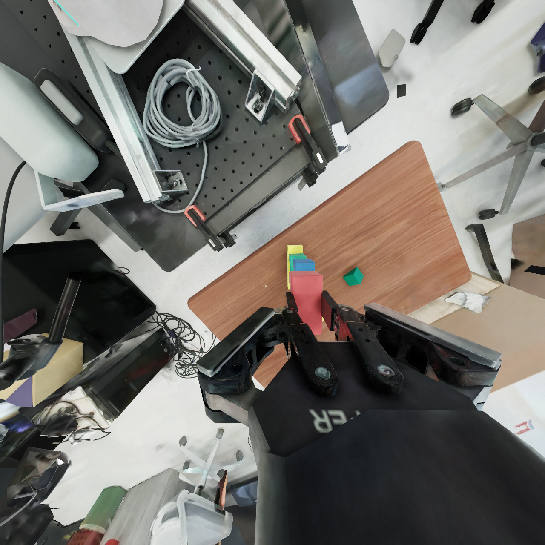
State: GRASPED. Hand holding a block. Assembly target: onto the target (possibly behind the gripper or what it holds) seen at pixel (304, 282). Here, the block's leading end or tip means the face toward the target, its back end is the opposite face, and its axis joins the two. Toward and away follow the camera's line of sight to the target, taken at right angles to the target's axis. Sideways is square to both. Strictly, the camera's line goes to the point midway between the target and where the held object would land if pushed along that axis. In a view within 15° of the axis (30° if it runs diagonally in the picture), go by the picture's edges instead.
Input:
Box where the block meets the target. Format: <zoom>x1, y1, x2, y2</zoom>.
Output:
<zoom>230, 220, 360, 350</zoom>
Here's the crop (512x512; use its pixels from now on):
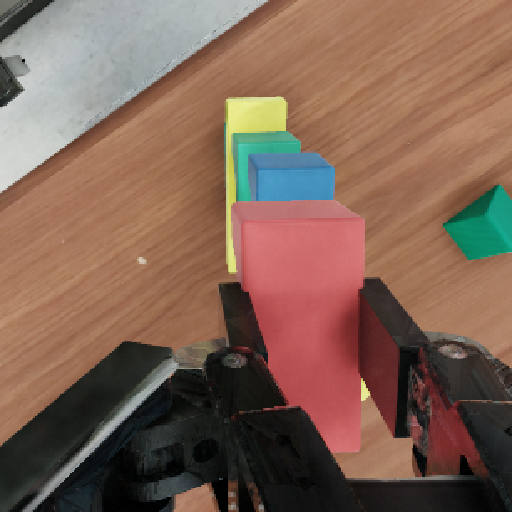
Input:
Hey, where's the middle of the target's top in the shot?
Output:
(294, 246)
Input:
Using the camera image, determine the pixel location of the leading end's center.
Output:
(282, 303)
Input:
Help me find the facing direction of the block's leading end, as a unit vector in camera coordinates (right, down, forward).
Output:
[0.01, -0.16, 0.99]
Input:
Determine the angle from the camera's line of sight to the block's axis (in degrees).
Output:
20
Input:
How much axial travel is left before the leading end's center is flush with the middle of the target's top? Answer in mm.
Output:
58.7 mm
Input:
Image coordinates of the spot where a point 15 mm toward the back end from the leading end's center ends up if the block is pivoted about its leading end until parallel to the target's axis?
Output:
(292, 327)
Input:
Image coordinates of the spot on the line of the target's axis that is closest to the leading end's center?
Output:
(332, 314)
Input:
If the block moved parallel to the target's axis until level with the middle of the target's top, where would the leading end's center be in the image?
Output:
(255, 237)
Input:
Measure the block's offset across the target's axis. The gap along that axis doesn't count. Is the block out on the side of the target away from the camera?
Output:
No
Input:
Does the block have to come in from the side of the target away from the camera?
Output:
No
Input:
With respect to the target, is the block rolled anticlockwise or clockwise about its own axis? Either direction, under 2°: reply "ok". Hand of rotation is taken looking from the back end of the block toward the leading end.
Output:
ok
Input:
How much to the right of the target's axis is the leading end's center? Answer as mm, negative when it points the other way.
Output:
-11.3
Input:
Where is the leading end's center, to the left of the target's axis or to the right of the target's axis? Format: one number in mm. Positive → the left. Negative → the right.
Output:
+11.3
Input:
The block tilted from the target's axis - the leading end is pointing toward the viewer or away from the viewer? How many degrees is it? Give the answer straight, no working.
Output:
6° away
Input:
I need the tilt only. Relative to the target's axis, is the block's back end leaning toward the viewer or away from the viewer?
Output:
toward
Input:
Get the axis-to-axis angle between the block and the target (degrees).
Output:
7
